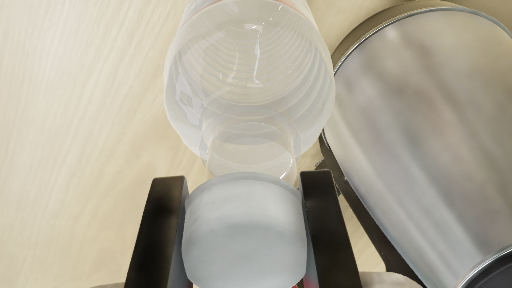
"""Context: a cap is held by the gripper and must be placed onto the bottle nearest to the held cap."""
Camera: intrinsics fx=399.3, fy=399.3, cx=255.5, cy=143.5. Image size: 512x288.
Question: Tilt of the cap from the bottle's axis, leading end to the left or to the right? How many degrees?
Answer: 0°

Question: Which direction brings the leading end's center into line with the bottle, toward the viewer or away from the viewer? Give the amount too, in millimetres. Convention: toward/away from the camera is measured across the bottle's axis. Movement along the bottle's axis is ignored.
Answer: 4 mm away

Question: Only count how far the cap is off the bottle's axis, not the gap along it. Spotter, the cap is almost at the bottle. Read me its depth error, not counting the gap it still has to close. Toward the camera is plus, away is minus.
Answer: +4 mm

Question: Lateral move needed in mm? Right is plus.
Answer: 2 mm

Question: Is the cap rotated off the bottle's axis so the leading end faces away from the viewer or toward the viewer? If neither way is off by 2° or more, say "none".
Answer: none
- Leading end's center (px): [245, 219]
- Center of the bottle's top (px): [250, 158]
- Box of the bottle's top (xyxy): [207, 122, 294, 190]
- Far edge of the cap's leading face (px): [246, 260]
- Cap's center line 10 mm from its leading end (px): [245, 255]
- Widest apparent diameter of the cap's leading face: 129 px
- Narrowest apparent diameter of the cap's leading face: 89 px
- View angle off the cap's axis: 47°
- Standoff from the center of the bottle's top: 28 mm
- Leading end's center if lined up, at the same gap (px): [252, 232]
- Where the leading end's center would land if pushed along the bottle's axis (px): [245, 146]
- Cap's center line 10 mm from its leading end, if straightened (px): [246, 255]
